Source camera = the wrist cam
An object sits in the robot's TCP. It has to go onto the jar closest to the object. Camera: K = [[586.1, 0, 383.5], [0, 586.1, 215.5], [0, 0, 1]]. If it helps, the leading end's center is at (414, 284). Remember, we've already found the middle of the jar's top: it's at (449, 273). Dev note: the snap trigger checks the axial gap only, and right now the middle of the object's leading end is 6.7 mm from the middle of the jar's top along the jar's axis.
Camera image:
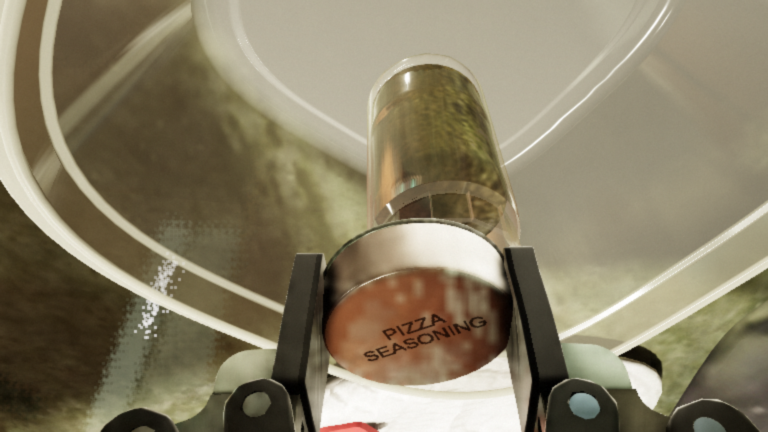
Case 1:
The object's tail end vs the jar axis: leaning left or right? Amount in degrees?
Right, 1.1°
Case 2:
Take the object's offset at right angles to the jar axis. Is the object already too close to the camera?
Yes
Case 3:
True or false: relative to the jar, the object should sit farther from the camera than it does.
True
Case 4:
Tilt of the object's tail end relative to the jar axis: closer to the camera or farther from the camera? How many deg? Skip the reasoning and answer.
Farther, 1.0°
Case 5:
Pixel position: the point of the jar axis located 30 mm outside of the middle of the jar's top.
(464, 375)
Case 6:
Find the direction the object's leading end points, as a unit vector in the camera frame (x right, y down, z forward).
[-0.04, -0.67, 0.74]
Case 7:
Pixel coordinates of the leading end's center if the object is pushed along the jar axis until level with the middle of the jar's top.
(412, 264)
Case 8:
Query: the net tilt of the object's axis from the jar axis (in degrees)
1.4°
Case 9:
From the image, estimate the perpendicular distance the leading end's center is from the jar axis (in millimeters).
10.0 mm
